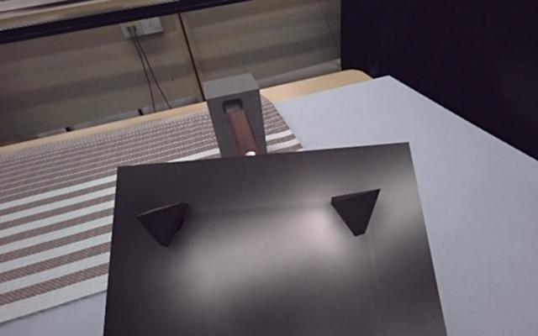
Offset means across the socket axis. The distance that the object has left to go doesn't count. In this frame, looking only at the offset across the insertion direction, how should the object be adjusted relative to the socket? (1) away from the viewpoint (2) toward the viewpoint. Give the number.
1
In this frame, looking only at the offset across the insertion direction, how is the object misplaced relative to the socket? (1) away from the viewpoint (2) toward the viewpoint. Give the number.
2
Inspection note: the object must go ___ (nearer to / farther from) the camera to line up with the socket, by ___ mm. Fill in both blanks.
Farther from, 4 mm
